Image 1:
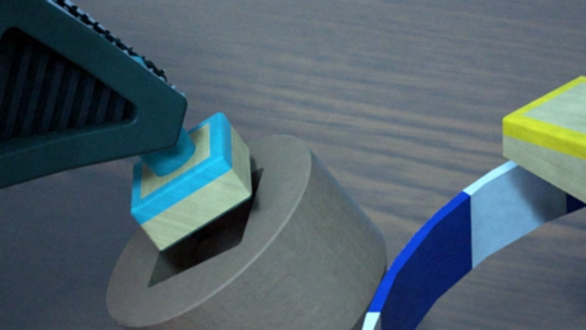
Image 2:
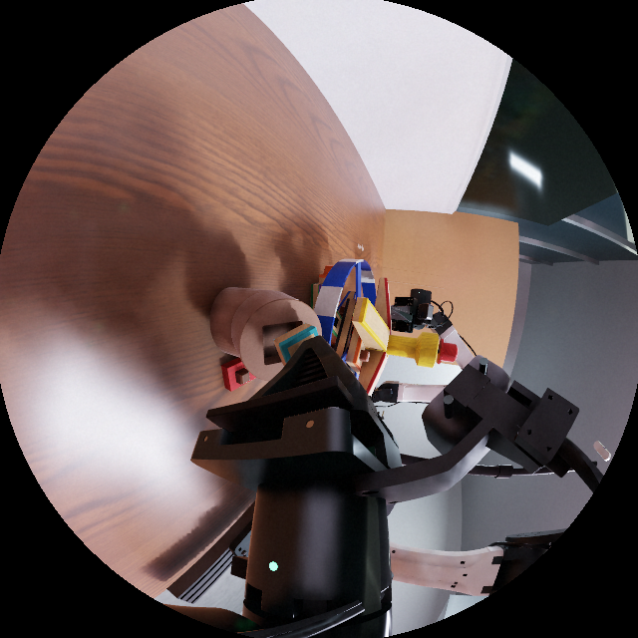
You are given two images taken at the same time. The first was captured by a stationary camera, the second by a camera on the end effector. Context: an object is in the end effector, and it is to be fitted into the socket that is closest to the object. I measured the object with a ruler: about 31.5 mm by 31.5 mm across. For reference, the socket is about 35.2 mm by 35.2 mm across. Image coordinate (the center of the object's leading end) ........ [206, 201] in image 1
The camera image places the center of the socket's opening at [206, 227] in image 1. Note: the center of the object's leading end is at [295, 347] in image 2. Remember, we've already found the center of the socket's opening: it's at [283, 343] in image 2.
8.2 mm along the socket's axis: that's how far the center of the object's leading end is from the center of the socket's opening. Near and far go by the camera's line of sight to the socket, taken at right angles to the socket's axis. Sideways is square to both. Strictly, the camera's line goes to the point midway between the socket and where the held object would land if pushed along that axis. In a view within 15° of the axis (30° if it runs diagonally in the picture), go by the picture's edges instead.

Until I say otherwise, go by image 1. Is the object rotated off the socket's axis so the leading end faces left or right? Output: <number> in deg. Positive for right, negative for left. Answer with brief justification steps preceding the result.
Leading end at [206, 201]
10 mm back along its center line: [186, 175]
If it were straight, that would be at [185, 177]
The difference has a component of 2.9 px right
At about 3.52 px/mm, that's 2.9 / 3.52 = 0.8 mm
Its back end leans asin(0.8 / 10) = 5° that way, so its leading end points left
Answer: -5
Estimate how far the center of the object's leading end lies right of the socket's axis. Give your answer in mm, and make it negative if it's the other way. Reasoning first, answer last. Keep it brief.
Leading end at [206, 201], socket at [206, 227]
Gap along the axis ≈ 8.2 mm
Pushed straight in, it lands at [224, 221]
Its miss has a component of 17.7 px right
Scale that way ≈ 3.47 px/mm
Offset = 17.7 / 3.47 = 5.1 mm
Answer: 5.1
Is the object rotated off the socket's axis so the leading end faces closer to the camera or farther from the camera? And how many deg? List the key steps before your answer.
If it were straight, the object would be seen about 66° from end-on
It's seen about 69° from end-on
Its back end leans 69 - 66 = 3° farther from the camera, so its leading end points closer to the camera
Answer: 3° closer
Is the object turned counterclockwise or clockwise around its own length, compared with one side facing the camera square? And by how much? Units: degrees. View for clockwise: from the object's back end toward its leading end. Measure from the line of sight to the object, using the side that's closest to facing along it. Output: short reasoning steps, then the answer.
Across its leading end, its midline runs from [161, 229] to [252, 173]
Square to the camera, that would run from [162, 234] to [250, 168]
So it's rolled about 15° clockwise
Answer: 15° clockwise
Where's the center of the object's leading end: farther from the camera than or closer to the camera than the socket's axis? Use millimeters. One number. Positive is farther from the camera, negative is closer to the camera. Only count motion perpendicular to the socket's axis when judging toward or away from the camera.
-5.5
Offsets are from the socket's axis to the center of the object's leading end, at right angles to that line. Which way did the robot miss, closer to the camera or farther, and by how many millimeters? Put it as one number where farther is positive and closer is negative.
-5.5 mm
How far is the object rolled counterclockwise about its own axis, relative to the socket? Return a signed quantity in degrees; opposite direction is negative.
18
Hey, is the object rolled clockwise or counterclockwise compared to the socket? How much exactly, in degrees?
18° counterclockwise
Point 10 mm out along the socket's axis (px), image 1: [184, 203]
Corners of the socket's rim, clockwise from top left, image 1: [173, 211], [264, 166], [240, 244], [146, 289]
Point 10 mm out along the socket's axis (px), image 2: [288, 347]
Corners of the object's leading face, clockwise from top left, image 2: [272, 339], [305, 321], [316, 353], [285, 371]
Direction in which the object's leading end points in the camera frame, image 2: [-0.55, -0.20, 0.81]
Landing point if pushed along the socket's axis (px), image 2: [291, 343]
